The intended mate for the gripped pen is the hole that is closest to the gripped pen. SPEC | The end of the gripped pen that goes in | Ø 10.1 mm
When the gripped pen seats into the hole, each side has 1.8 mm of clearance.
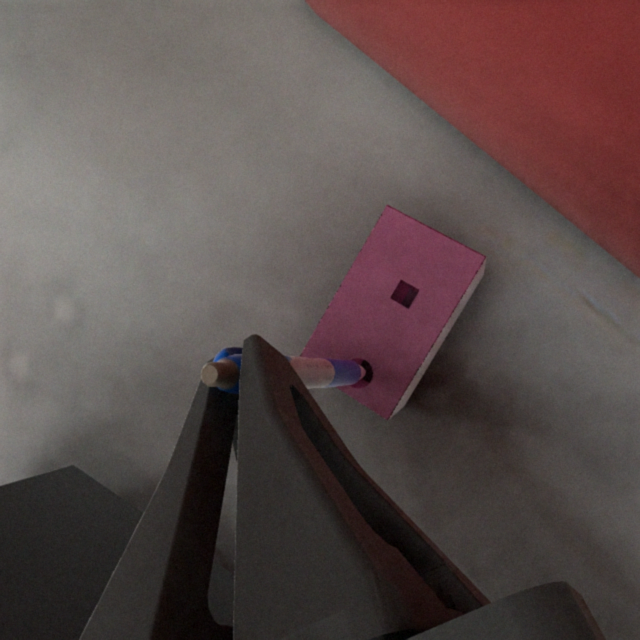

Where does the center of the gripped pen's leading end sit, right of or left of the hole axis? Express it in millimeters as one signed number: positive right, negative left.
2.1
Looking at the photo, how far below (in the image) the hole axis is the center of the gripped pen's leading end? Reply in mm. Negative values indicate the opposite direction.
-0.6
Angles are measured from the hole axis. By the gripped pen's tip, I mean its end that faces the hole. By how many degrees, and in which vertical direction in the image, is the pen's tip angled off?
3° down
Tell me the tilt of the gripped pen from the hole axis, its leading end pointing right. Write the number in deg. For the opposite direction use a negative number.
2
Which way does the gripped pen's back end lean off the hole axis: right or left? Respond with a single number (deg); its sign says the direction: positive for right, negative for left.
-2
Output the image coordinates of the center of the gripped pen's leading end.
(361, 372)
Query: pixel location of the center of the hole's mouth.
(357, 373)
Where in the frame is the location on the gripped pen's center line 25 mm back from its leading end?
(346, 372)
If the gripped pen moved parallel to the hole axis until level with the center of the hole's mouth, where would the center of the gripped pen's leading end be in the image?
(362, 371)
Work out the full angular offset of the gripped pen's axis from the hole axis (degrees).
3
